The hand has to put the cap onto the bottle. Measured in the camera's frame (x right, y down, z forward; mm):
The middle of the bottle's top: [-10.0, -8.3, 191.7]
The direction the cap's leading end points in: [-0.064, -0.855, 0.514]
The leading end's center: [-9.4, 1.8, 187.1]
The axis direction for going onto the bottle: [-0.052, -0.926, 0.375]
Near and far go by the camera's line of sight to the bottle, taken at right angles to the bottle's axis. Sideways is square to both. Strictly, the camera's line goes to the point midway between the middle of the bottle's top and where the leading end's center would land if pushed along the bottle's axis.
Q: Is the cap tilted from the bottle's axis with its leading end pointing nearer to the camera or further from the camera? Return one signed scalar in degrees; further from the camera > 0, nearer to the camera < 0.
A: +9
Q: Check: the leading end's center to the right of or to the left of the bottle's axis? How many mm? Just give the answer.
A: 0.0 mm
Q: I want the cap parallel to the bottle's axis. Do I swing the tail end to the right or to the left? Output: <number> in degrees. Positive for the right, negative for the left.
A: 0
